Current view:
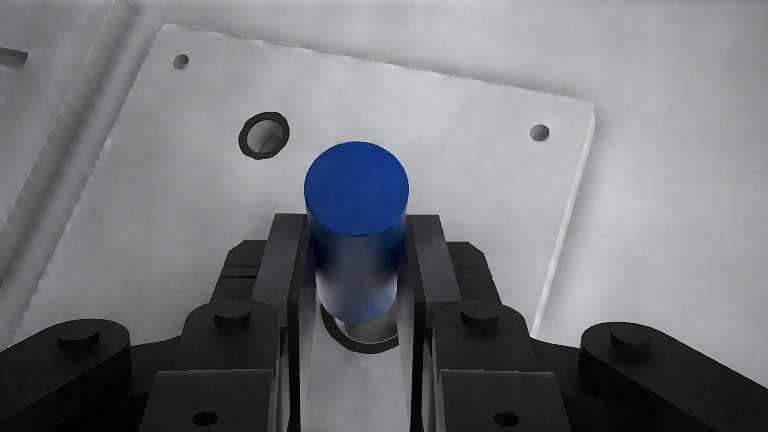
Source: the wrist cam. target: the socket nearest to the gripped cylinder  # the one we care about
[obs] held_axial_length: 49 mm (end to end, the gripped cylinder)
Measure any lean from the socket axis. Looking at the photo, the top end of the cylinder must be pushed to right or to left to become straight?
left

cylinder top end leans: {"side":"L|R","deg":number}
{"side":"R","deg":13.5}

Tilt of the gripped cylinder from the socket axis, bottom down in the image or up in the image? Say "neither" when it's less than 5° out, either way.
neither

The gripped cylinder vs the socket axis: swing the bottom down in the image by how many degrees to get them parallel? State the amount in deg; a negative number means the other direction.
1.3

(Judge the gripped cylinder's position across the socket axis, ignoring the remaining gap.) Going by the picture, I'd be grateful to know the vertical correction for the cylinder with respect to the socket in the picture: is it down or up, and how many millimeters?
Down, 1.9 mm

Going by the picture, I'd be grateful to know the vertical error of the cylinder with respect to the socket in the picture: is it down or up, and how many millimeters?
Up, 1.9 mm

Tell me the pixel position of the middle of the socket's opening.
[373, 302]

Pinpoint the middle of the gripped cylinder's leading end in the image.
[357, 286]

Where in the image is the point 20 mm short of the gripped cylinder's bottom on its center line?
[356, 252]

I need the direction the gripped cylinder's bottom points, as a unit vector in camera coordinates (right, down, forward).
[-0.03, 0.38, 0.93]

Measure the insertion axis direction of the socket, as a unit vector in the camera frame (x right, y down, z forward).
[0.21, 0.39, 0.90]

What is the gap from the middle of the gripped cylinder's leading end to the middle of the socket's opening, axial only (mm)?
5.6

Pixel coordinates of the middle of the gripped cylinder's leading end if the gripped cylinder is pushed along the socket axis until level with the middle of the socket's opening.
[363, 294]
